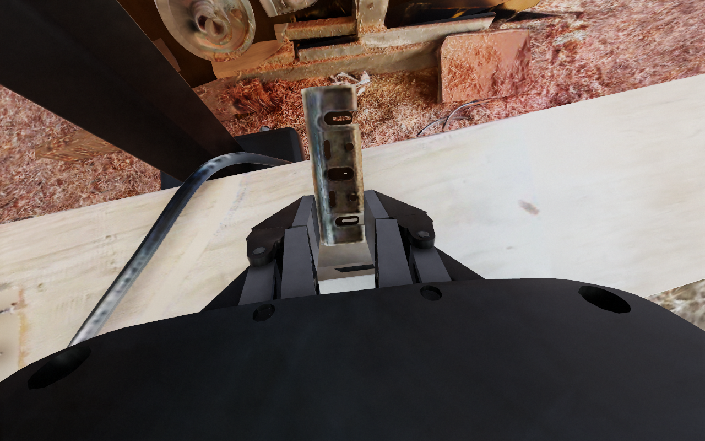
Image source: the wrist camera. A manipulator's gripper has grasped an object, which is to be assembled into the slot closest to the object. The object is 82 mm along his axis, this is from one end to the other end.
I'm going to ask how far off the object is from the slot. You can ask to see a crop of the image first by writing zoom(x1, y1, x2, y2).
zoom(220, 100, 500, 380)
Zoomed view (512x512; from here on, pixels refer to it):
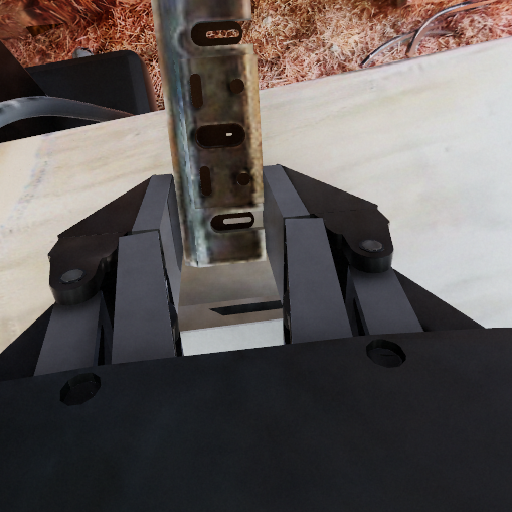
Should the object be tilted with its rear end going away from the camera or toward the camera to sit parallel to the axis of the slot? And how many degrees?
toward, 1°
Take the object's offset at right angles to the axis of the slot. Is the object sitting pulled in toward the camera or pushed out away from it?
Pushed out away from the camera, 1.9 mm.
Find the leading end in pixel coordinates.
(225, 262)
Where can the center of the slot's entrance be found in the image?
(251, 307)
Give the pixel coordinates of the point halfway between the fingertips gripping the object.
(220, 210)
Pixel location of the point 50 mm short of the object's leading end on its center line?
(211, 102)
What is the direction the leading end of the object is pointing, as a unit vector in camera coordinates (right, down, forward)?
[0.07, 0.95, 0.31]
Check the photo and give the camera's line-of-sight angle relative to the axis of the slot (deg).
57°
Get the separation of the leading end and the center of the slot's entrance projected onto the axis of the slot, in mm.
16.6 mm
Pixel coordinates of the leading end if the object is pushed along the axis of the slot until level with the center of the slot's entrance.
(230, 306)
